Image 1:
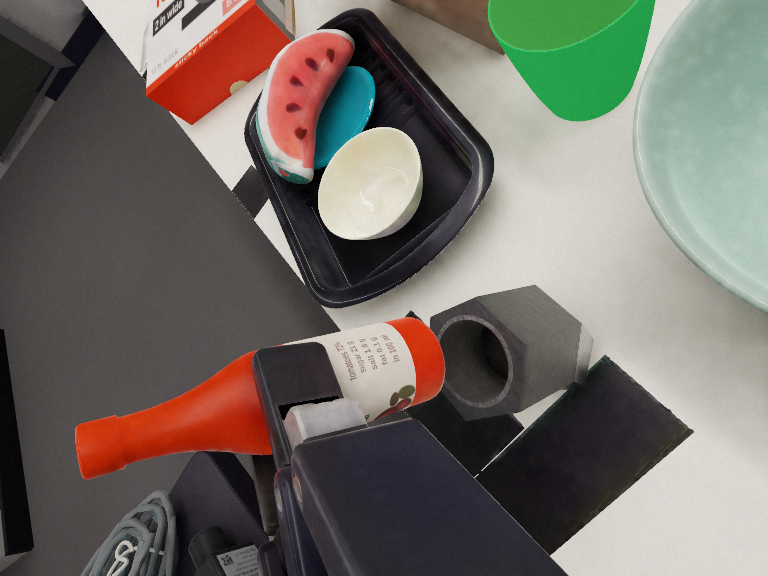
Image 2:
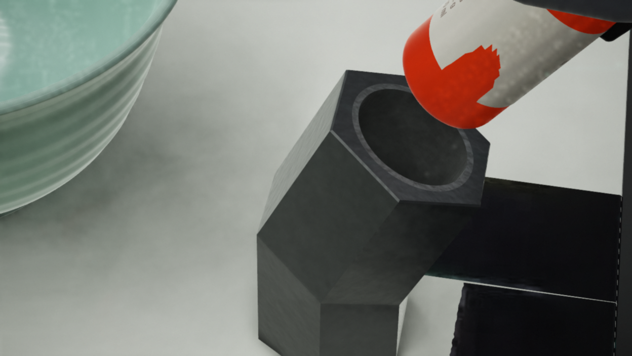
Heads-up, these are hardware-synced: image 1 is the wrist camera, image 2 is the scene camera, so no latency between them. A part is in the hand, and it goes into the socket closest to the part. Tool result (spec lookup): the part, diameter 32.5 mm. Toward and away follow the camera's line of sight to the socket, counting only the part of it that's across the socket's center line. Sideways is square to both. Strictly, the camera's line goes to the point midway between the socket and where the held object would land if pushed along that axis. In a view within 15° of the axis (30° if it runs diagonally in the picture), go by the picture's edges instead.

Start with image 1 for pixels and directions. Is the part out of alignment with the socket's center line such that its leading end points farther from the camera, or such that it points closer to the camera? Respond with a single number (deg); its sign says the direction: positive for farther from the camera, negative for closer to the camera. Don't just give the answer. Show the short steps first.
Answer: If it were straight, the part would be seen about 45° from end-on
It's seen about 56° from end-on
Its tail end leans 56 - 45 = 11° farther from the camera, so its leading end points closer to the camera
Answer: -11
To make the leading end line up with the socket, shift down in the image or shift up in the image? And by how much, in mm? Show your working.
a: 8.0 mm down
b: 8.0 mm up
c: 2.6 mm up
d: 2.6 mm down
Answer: Leading end at (422, 356), socket at (470, 361)
Gap along the axis ≈ 27.2 mm
Pushed straight in, it lands at (464, 343)
Its miss has a component of 19.2 px up in the image
Scale that way ≈ 2.41 px/mm
Offset = 19.2 / 2.41 = 8.0 mm
Answer: a
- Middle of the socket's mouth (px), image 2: (413, 136)
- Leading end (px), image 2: (444, 82)
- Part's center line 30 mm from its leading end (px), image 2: (512, 25)
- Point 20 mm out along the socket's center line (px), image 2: (447, 91)
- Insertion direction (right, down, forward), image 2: [-0.44, 0.62, 0.65]
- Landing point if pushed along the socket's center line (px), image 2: (397, 145)
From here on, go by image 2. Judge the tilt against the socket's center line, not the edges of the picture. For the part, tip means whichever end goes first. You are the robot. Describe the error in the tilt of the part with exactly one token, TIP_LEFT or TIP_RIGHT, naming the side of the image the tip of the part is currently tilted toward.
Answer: TIP_LEFT
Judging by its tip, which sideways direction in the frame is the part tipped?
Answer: Left
